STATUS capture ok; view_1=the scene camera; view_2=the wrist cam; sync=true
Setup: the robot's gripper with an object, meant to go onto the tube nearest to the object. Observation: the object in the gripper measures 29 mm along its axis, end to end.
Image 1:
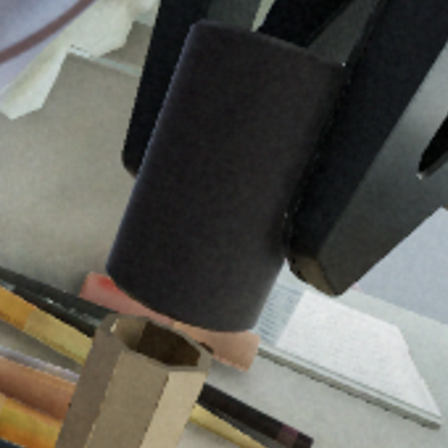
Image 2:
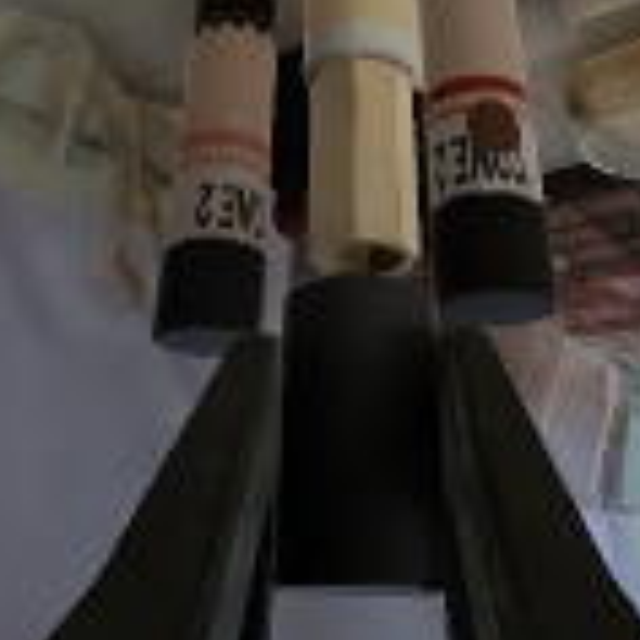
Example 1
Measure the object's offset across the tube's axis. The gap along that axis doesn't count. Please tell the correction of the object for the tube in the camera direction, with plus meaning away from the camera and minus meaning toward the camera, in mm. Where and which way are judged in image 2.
+1.8 mm
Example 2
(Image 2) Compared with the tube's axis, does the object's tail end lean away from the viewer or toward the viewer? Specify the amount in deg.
Toward, 1°
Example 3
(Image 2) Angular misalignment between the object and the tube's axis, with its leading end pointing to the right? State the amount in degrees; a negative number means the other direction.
0
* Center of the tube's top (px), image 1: (156, 341)
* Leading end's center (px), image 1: (179, 297)
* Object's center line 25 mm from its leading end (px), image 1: (262, 86)
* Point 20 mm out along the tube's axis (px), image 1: (221, 178)
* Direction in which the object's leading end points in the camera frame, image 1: [-0.33, 0.91, 0.27]
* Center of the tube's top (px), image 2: (363, 259)
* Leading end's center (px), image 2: (360, 298)
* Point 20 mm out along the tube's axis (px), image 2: (366, 435)
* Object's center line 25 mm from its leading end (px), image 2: (361, 544)
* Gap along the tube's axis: 5.4 mm
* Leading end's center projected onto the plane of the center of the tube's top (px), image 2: (359, 254)
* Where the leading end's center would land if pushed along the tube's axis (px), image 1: (162, 338)
